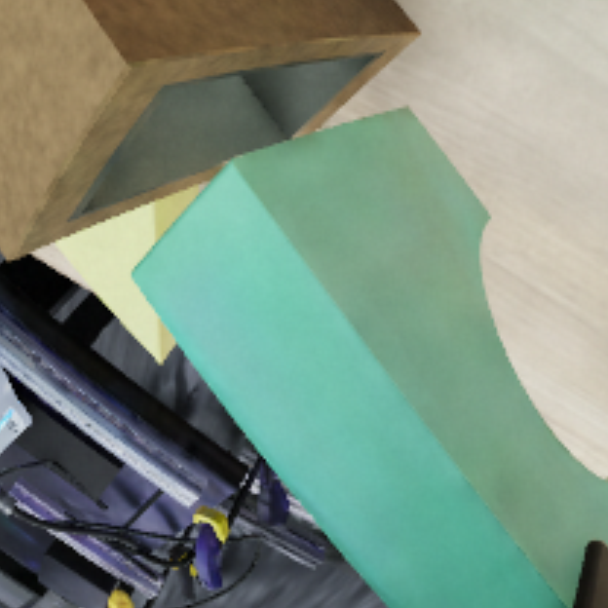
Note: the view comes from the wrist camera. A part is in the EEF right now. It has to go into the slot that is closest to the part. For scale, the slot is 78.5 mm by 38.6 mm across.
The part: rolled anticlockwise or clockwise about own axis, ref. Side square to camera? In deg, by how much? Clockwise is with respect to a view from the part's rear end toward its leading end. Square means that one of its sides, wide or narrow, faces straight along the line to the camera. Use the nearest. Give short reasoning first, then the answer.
Across its leading end, its midline runs from x=237, y=219 to x=337, y=123
Square to the camera, that would run from x=218, y=224 to x=350, y=125
So it's rolled about 33° anticlockwise
Final answer: 33 degrees anticlockwise
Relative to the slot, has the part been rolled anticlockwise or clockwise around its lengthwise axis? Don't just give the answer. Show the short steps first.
Across its leading end, its midline runs from x=237, y=219 to x=337, y=123
Matched to the slot, that would run from x=238, y=219 to x=336, y=124
So it's rolled about 2° clockwise
Final answer: Clockwise
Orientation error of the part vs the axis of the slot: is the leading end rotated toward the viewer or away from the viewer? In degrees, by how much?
1 degree toward
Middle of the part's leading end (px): x=284, y=174
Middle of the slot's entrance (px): x=244, y=120
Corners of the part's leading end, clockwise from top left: x=228, y=158, x=407, y=103, x=316, y=184, x=126, y=273
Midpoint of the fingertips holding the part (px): x=548, y=590
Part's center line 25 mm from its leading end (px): x=351, y=263
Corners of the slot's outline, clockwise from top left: x=171, y=87, x=377, y=54, x=288, y=140, x=80, y=214
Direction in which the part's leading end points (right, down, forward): [-0.60, -0.80, -0.10]
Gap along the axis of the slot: 16.4 mm
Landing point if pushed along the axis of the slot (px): x=242, y=118
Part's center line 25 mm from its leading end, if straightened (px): x=350, y=264
